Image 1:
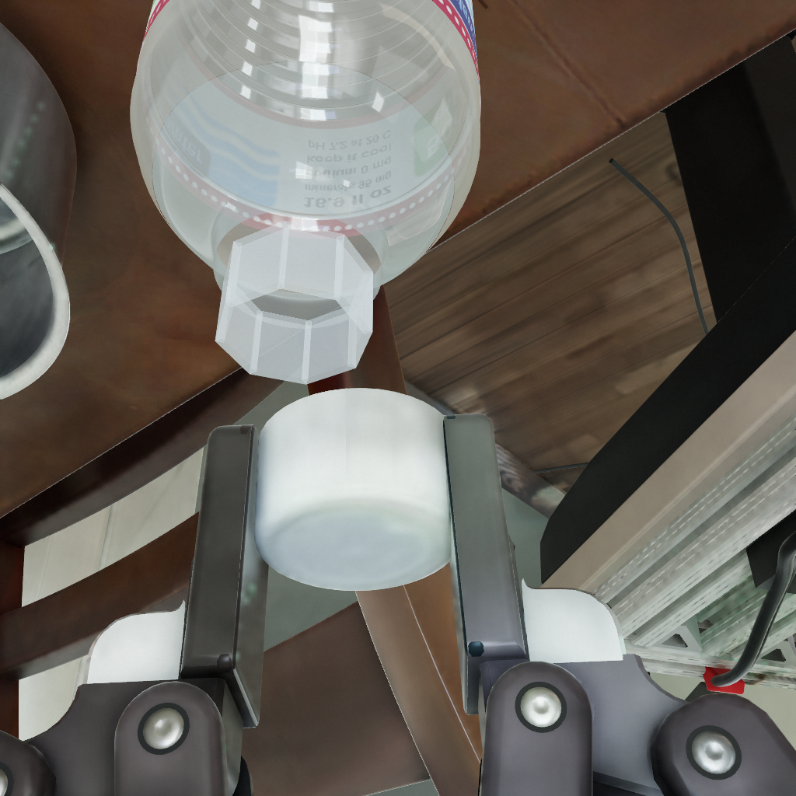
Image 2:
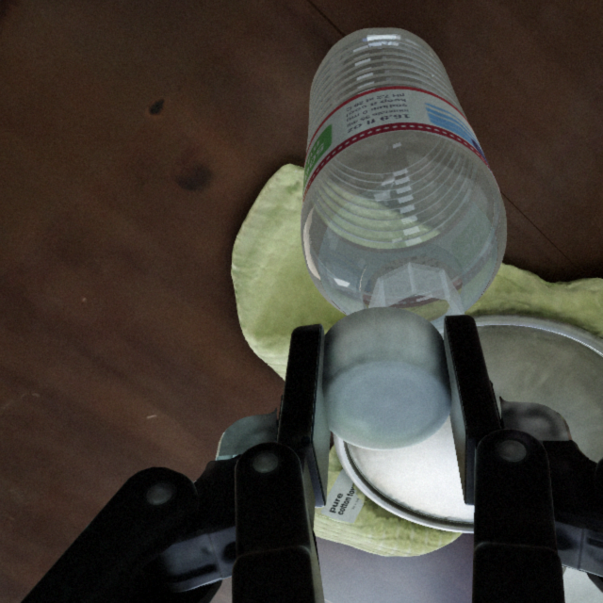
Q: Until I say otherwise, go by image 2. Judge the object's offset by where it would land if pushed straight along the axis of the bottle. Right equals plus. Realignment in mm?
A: 9.9 mm
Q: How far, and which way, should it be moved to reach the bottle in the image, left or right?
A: 9.9 mm right
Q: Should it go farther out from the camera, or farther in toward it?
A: Farther out from the camera, 6.1 mm.
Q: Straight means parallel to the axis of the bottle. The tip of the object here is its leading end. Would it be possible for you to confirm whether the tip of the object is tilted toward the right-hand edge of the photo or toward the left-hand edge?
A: It is tilted toward the right-hand edge.
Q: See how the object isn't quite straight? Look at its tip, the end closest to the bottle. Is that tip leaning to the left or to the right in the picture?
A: Right
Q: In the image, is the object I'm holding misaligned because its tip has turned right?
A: Yes
